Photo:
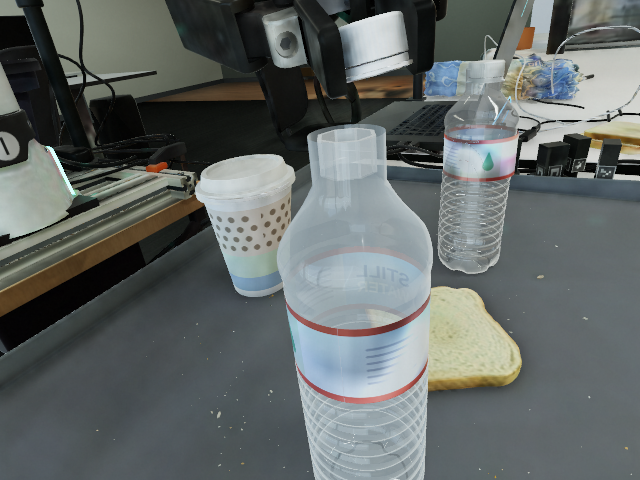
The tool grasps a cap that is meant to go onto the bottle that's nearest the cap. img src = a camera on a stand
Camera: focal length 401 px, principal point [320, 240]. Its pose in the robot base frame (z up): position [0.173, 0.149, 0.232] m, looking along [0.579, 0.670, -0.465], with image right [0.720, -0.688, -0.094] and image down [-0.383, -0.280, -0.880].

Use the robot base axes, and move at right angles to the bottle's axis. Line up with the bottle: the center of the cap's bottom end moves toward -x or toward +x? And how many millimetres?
-x, 14 mm
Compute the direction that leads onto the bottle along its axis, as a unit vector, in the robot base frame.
[0.00, 0.00, -1.00]
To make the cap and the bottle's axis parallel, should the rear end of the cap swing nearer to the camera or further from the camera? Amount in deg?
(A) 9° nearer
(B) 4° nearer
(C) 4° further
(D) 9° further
B
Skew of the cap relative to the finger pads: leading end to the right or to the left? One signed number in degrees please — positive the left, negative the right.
0
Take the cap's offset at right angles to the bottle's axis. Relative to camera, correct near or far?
Near
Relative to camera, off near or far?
Far
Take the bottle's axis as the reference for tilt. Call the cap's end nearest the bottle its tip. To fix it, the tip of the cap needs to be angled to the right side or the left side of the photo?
It needs to be angled to the left side.
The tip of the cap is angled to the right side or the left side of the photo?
It is angled to the right side.
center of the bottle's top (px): [346, 134]
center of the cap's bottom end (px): [373, 74]
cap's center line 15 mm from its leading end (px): [364, 27]
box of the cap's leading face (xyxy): [335, 63, 414, 85]
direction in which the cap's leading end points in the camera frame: [0.26, 0.89, 0.38]
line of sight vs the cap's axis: 88°
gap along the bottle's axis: 18 mm
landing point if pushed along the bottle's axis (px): [375, 126]
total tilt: 11°
